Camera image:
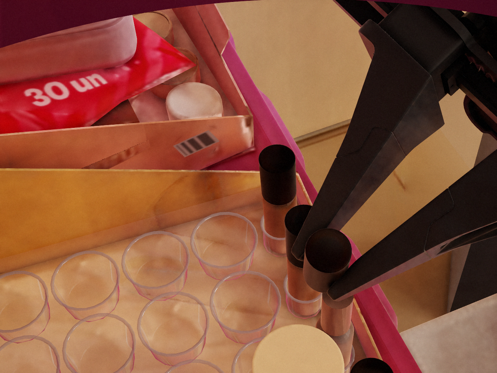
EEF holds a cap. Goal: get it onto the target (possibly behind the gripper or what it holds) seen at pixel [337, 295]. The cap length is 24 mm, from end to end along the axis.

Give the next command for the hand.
Swing the cap's top 15° further from the camera, pivoting on its leading end. Shift the cap 5.1 mm to the right and 0.9 mm nearer to the camera. Then push it straight on.
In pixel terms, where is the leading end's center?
(324, 272)
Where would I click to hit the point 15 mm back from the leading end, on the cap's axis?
(326, 259)
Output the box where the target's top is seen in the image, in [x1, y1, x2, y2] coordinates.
[322, 281, 353, 309]
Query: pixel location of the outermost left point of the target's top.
(321, 294)
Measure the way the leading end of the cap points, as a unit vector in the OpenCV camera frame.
[0.04, 0.38, 0.92]
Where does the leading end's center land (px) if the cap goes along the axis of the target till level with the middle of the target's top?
(323, 292)
